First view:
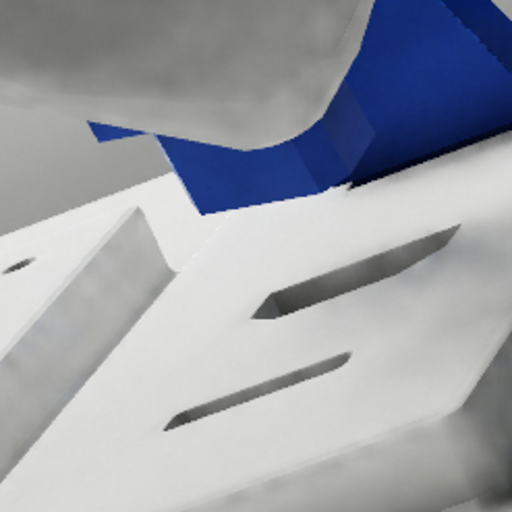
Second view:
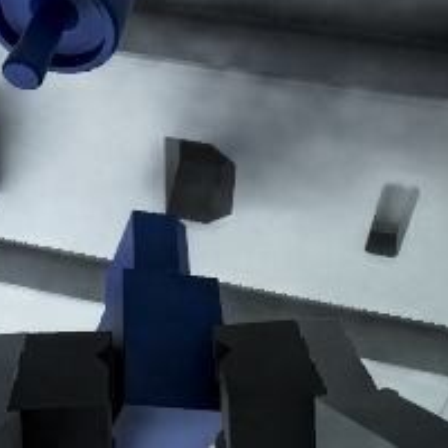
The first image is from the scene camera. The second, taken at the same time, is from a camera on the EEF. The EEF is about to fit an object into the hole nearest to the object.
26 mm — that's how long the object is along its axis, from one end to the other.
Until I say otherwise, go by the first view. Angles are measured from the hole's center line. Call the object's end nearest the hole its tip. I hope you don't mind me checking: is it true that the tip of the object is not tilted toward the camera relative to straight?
Yes

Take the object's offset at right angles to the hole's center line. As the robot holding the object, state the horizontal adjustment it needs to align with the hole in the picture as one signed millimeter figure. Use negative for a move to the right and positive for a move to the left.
-2.4 mm

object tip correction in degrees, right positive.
-4.2

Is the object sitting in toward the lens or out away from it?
out

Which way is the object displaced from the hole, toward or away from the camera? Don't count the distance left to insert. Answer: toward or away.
away

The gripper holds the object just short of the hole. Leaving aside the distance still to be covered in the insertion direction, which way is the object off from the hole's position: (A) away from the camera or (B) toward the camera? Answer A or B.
A
